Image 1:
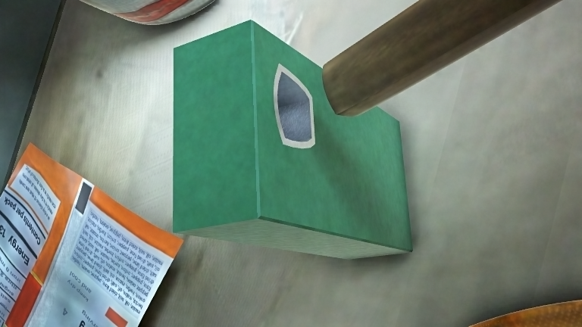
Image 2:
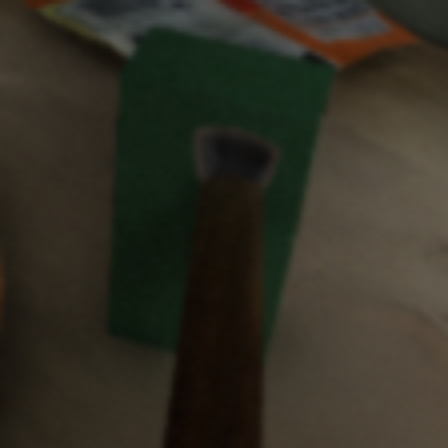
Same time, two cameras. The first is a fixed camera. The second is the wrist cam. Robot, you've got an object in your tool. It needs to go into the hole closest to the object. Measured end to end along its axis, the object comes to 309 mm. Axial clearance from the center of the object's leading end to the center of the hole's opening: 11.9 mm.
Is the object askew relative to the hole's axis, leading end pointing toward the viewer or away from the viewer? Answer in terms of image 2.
Away
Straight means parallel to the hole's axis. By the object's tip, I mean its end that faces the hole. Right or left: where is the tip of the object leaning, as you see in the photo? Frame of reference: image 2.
left
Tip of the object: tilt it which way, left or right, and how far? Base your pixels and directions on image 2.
8° to the right
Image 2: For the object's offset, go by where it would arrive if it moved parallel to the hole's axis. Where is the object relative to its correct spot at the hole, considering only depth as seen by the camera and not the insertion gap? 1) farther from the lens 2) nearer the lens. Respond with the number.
1
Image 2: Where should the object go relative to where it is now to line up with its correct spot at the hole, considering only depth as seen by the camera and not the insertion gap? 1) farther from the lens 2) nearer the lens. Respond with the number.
2
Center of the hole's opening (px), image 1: (294, 110)
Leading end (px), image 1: (338, 94)
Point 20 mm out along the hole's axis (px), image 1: (364, 91)
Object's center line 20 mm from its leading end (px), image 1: (403, 55)
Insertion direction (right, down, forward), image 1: [-0.85, 0.18, 0.50]
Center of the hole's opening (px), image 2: (234, 160)
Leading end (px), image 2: (229, 198)
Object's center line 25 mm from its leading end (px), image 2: (225, 253)
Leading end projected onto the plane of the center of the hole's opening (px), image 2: (241, 170)
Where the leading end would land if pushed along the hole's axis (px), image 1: (298, 105)
